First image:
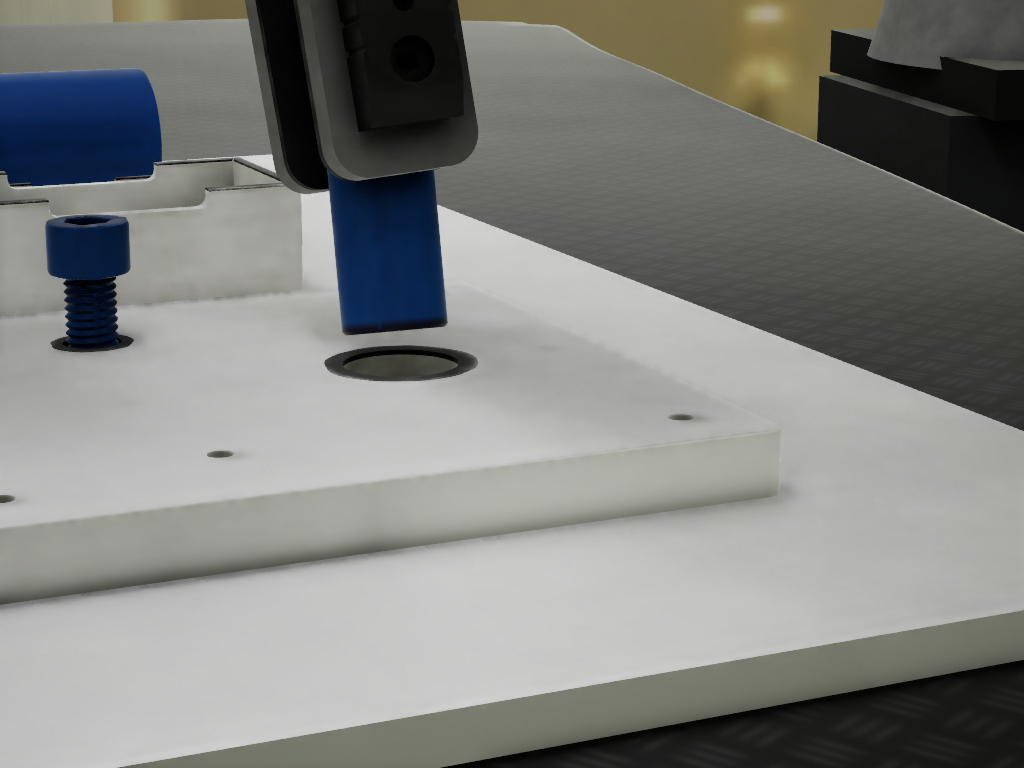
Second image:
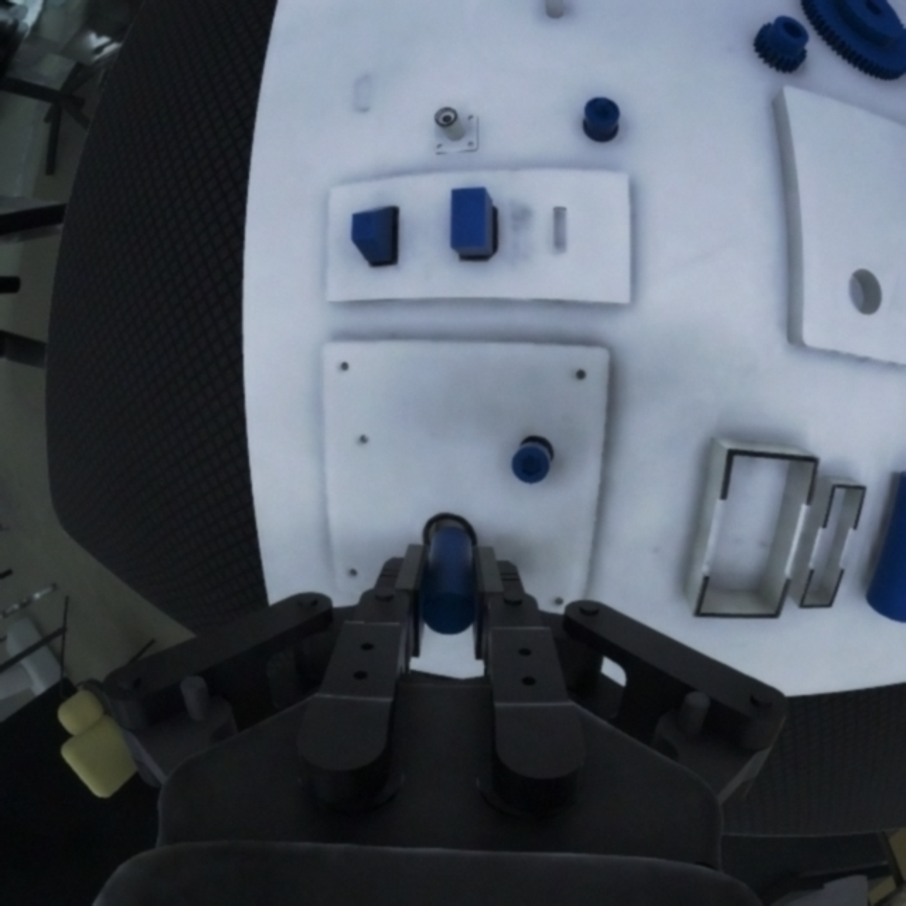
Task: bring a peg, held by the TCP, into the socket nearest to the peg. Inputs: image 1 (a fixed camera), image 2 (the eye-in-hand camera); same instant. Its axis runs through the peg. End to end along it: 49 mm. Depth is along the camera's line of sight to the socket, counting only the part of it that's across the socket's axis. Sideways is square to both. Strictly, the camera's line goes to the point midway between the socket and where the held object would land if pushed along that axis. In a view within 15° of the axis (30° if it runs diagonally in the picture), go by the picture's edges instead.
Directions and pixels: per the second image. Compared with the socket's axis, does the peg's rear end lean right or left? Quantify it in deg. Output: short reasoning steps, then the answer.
Leading end at (451,544)
30 mm back along its center line: (449,582)
If it were straight, that would be at (428,580)
The difference has a component of 19.0 px right
At about 3.01 px/mm, that's 19.0 / 3.01 = 6.3 mm
Its rear end leans asin(6.3 / 30) = 12° that way, so its leading end points left
Answer: 12° right
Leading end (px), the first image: (395,331)
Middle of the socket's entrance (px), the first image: (400,362)
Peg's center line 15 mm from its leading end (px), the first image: (386,229)
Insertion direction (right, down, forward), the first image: [0.00, 0.97, 0.24]
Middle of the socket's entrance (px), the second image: (449,539)
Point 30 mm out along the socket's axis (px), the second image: (426,573)
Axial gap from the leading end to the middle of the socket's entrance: 4.4 mm
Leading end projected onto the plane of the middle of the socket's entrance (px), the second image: (454,539)
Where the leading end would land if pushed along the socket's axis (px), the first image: (395,360)
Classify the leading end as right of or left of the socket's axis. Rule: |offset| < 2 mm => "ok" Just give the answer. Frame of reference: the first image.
ok
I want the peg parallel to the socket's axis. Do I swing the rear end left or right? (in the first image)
Right
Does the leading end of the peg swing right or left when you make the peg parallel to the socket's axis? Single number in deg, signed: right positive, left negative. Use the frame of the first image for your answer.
-4
